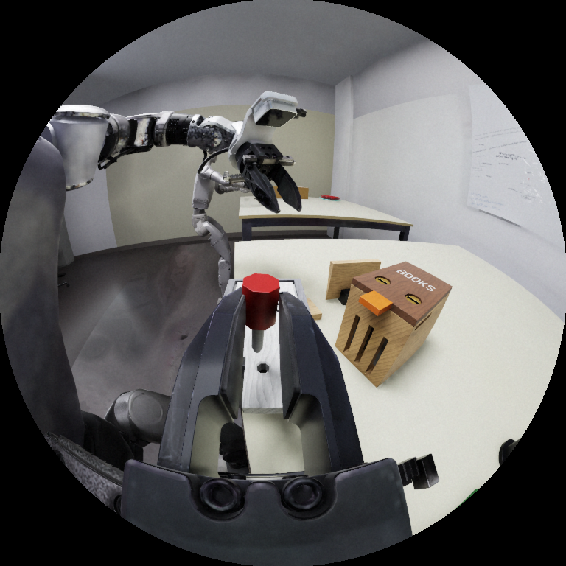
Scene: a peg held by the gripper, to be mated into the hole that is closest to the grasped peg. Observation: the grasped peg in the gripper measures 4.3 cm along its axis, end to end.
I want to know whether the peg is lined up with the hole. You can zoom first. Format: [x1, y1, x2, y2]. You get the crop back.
[210, 300, 310, 400]
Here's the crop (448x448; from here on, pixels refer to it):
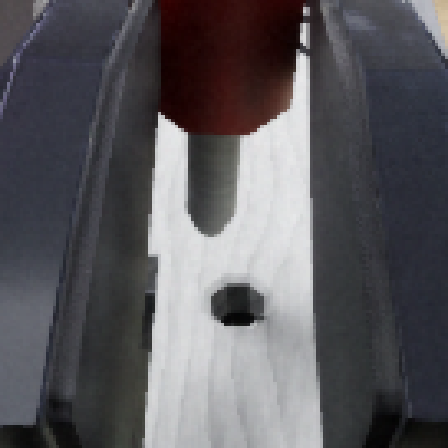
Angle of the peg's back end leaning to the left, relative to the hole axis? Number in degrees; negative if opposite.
-5
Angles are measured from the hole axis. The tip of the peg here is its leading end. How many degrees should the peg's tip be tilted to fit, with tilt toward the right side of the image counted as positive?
5°
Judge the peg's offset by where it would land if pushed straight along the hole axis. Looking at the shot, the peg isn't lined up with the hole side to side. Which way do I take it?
Right
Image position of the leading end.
[210, 228]
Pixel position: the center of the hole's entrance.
[237, 300]
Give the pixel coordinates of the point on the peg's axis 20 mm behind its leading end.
[216, 108]
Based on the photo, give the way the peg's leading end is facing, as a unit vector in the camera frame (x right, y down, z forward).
[-0.12, 0.86, 0.49]
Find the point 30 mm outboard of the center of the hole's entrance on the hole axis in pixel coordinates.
[227, 143]
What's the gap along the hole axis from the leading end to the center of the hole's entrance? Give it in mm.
16 mm
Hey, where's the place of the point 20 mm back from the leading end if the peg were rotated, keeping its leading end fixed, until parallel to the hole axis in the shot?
[200, 107]
